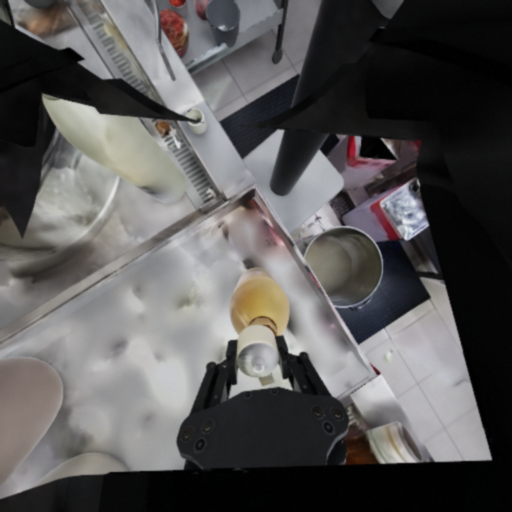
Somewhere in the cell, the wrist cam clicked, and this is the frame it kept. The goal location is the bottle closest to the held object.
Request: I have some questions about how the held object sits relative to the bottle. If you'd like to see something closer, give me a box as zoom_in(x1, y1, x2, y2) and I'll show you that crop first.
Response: zoom_in(220, 310, 320, 410)
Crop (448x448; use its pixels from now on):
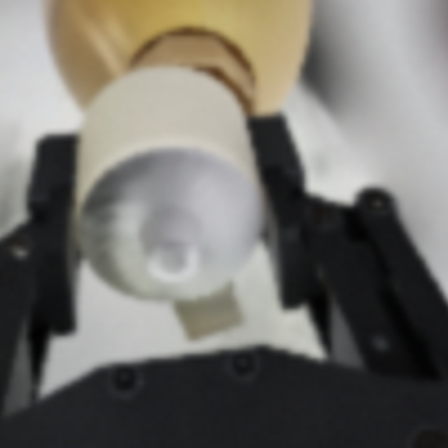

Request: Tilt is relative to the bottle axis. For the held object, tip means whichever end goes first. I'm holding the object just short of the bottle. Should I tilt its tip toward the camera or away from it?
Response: Away from the camera.

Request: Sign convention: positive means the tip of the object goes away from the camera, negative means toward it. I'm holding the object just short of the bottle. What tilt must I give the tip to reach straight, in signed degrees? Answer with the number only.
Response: 11
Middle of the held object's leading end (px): (163, 137)
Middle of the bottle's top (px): (191, 123)
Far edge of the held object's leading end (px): (172, 208)
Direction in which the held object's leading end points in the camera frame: [-0.05, -0.21, 0.98]
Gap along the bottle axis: 4.5 mm
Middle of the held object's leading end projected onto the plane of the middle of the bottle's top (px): (162, 126)
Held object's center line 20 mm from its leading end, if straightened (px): (168, 192)
